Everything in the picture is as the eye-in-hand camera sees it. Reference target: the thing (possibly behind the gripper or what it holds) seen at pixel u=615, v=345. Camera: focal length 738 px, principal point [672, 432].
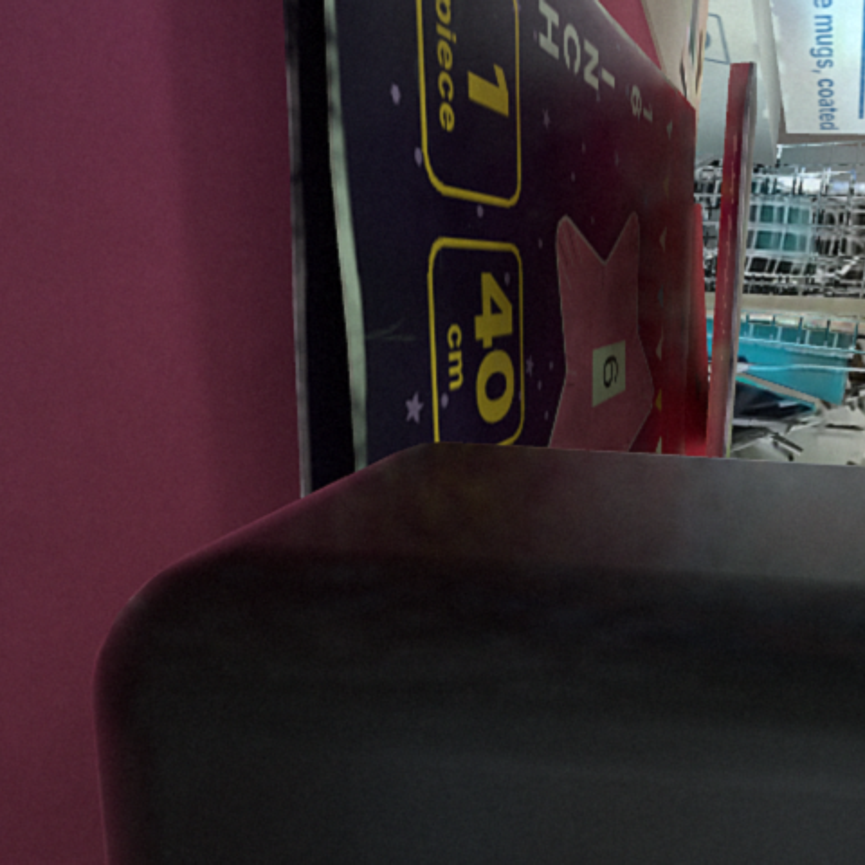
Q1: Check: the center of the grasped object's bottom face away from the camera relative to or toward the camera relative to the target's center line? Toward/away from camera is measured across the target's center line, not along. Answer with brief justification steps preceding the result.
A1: Leading end at [713, 355], target at [615, 345]
Gap along the axis ≈ 23.6 mm
Pushed straight on, it lands at [644, 352]
Its miss has a component of 28.8 px away from the camera
Scale that way ≈ 0.84 px/mm
Offset = 28.8 / 0.84 = 34.3 mm
Answer: away
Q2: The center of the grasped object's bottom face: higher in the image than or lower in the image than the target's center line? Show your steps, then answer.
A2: Leading end at [713, 355], target at [615, 345]
Gap along the axis ≈ 23.6 mm
Pushed straight on, it lands at [644, 352]
Its miss has a component of 5.4 px down in the image
Scale that way ≈ 3.21 px/mm
Offset = 5.4 / 3.21 = 1.7 mm
Answer: lower
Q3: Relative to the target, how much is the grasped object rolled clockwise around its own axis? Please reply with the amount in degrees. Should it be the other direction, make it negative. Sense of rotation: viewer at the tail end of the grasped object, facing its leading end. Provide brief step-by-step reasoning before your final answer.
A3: Across its leading end, its midline runs from [699, 568] to [732, 63]
Matched to the target, that would run from [698, 598] to [730, 72]
So it's rolled about 14° counterclockwise
Answer: -14
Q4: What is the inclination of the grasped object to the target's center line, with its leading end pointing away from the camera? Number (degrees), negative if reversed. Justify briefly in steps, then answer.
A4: If it were straight, the grasped object would be seen about 81° from end-on
It's seen about 91° from end-on
Its tail end leans 91 - 81 = 10° away from the camera, so its leading end points toward the camera
Answer: -10
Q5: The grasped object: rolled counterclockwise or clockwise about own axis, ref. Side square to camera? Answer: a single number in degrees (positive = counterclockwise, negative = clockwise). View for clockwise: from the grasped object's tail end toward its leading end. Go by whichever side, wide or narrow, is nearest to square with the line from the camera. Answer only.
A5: 21
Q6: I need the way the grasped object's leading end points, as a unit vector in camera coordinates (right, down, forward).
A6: [-1.00, -0.06, 0.04]
